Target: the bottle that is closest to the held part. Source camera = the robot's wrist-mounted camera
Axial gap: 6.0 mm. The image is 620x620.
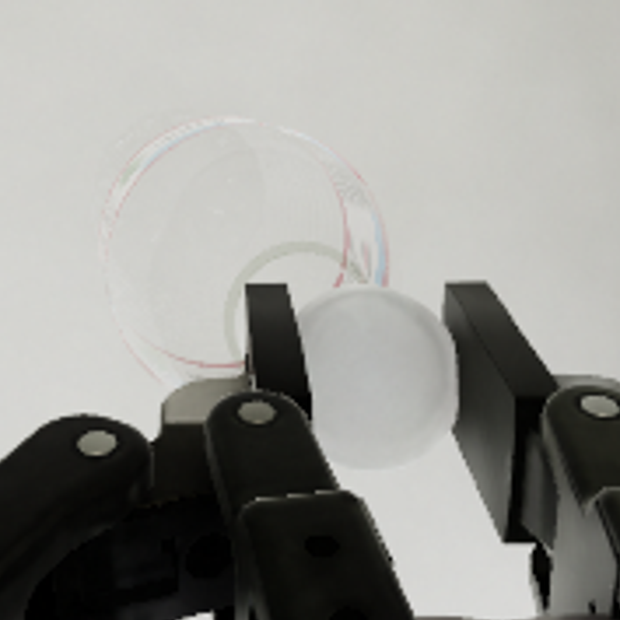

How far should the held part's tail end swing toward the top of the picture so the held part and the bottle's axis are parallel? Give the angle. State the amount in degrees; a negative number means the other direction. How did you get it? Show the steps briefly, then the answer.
Leading end at (362, 372)
10 mm back along its center line: (372, 379)
If it were straight, that would be at (381, 391)
The difference has a component of 11.6 px toward the top of the picture
At about 6.45 px/mm, that's 11.6 / 6.45 = 1.8 mm
Its tail end leans asin(1.8 / 10) = 10° that way, so its leading end points toward the bottom of the picture
Final answer: -10

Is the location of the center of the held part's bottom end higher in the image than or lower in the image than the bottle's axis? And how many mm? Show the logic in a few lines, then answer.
Leading end at (362, 372), bottle at (316, 334)
Gap along the axis ≈ 6.0 mm
Pushed straight on, it lands at (351, 361)
Its miss has a component of 28.2 px toward the bottom of the picture
Scale that way ≈ 5.88 px/mm
Offset = 28.2 / 5.88 = 4.8 mm
Final answer: 4.8 mm lower

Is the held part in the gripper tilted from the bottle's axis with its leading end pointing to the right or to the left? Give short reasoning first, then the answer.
Leading end at (362, 372)
10 mm back along its center line: (372, 379)
If it were straight, that would be at (381, 391)
The difference has a component of 8.5 px to the left
At about 6.32 px/mm, that's 8.5 / 6.32 = 1.3 mm
Its tail end leans asin(1.3 / 10) = 7° that way, so its leading end points to the right
Final answer: Right

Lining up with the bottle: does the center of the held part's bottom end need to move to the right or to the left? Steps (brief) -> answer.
Leading end at (362, 372), bottle at (316, 334)
Gap along the axis ≈ 6.0 mm
Pushed straight on, it lands at (351, 361)
Its miss has a component of 35.5 px to the right
Scale that way ≈ 5.79 px/mm
Offset = 35.5 / 5.79 = 6.1 mm
Final answer: Left

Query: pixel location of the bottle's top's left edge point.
(249, 337)

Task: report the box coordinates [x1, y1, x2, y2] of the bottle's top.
[250, 268, 380, 400]

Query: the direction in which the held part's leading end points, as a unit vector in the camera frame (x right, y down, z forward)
[-0.01, 0.13, 0.99]
